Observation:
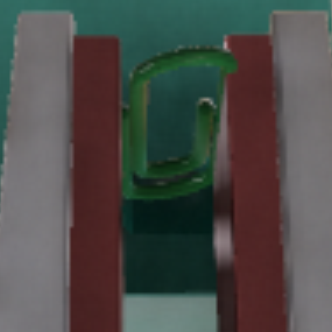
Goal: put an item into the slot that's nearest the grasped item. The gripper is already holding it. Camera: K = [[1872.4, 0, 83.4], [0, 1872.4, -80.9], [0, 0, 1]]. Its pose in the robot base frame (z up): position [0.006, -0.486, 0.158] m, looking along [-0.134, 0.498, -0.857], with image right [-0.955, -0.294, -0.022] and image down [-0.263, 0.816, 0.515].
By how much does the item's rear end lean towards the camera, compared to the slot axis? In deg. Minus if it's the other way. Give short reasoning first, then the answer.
If it were straight, the item would be seen about 18° from end-on
It's seen about 16° from end-on
Its rear end leans 18 - 16 = 2° nearer to the camera, so its leading end points further from the camera
Answer: 2

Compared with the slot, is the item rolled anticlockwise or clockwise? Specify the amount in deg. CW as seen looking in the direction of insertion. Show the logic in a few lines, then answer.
Across its leading end, its midline runs from (130, 199) to (208, 185)
Matched to the slot, that would run from (129, 192) to (208, 192)
So it's rolled about 10° anticlockwise
Answer: anticlockwise, 10°

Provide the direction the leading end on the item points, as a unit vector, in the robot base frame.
[-0.26, 0.78, -0.57]

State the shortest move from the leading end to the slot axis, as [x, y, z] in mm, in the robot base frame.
[-2.0, -0.7, 0.0]

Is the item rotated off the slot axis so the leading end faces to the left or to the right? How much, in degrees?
left, 1°

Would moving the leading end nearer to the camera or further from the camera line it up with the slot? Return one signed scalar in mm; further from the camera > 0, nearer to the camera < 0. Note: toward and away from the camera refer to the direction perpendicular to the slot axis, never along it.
0.1

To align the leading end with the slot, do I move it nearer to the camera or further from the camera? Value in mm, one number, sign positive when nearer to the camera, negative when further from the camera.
-0.1

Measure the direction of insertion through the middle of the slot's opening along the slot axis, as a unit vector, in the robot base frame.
[-0.27, 0.80, -0.54]

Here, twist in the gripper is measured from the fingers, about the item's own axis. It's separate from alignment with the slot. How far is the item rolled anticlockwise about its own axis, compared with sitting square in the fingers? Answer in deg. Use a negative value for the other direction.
10
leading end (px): (169, 192)
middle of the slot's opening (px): (196, 201)
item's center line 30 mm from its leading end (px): (175, 54)
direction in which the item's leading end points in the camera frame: [0.03, 0.41, 0.91]
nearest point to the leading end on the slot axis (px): (196, 191)
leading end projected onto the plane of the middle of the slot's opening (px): (169, 202)
